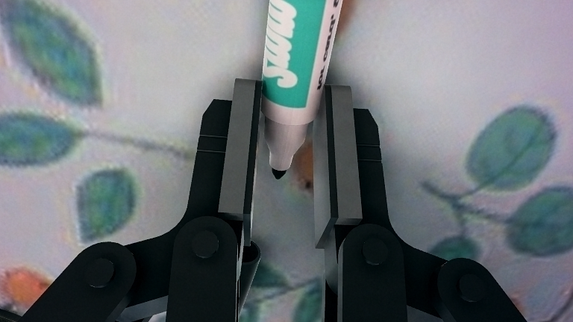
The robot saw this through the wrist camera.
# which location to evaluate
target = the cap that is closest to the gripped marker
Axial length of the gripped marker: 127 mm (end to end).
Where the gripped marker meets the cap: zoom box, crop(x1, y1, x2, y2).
crop(120, 62, 380, 322)
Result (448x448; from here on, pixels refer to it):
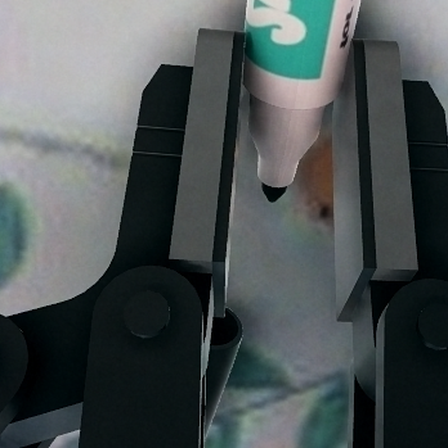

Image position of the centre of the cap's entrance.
(208, 323)

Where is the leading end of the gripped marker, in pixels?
(272, 199)

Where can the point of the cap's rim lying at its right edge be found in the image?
(238, 332)

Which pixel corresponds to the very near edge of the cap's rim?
(201, 343)

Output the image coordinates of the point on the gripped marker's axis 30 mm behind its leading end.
(294, 60)

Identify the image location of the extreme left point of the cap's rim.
(177, 314)

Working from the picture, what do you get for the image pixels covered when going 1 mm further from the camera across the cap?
3.2

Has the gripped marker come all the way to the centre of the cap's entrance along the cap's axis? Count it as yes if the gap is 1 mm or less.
no

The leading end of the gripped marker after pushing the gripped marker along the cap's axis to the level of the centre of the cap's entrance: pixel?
(227, 336)

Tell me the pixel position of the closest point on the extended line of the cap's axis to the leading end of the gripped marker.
(249, 186)

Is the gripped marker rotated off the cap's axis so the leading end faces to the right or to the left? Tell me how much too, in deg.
right, 7°

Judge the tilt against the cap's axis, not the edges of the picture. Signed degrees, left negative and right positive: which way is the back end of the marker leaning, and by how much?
-7°

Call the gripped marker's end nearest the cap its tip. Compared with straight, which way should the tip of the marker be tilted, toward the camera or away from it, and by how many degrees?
Toward the camera, 15°

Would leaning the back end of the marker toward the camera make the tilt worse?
Yes

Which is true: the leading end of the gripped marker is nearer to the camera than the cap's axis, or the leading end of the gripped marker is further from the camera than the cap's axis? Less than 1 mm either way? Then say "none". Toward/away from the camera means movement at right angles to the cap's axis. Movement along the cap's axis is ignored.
nearer

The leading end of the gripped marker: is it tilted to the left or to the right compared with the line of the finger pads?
left
